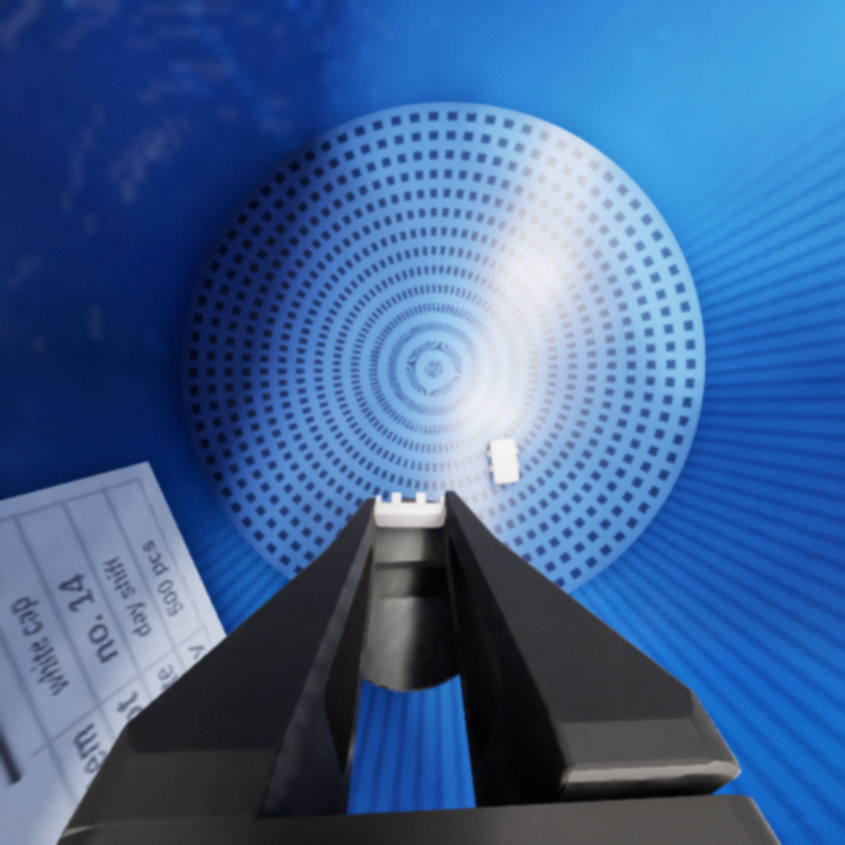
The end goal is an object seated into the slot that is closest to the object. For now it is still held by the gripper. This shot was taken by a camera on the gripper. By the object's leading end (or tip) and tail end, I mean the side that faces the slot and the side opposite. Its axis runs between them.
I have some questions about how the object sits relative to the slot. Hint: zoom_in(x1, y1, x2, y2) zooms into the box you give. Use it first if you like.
zoom_in(290, 430, 510, 650)
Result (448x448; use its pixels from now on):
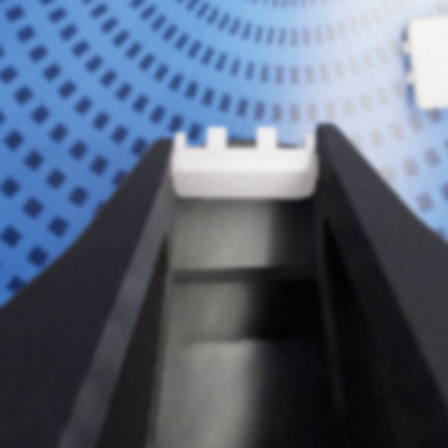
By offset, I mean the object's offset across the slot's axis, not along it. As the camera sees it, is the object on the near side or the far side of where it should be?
the far side
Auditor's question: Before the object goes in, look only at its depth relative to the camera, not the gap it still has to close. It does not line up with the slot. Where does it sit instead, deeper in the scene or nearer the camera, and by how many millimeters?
Deeper in the scene, 19 mm
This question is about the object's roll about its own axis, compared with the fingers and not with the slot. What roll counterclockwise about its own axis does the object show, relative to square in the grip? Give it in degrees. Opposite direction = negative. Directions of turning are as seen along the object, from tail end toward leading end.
-1
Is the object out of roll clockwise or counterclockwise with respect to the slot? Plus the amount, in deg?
clockwise, 3 degrees
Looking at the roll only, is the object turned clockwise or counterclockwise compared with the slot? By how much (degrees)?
clockwise, 3 degrees
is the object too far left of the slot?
yes
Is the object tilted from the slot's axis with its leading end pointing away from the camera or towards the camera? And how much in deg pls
away, 1 degree
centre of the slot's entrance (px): x=244, y=302
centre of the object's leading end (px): x=244, y=181
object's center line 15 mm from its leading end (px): x=244, y=147
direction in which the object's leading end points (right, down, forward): [-0.03, 0.60, 0.80]
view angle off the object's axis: 20 degrees
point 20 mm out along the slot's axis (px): x=247, y=268
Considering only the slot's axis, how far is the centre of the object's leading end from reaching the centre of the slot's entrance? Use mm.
Hard to tell when looking along the axis: probably 0 to 6 mm. A side view would help.
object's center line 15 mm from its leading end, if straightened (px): x=246, y=145
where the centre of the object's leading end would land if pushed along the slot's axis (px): x=244, y=184
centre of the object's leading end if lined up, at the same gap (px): x=244, y=301
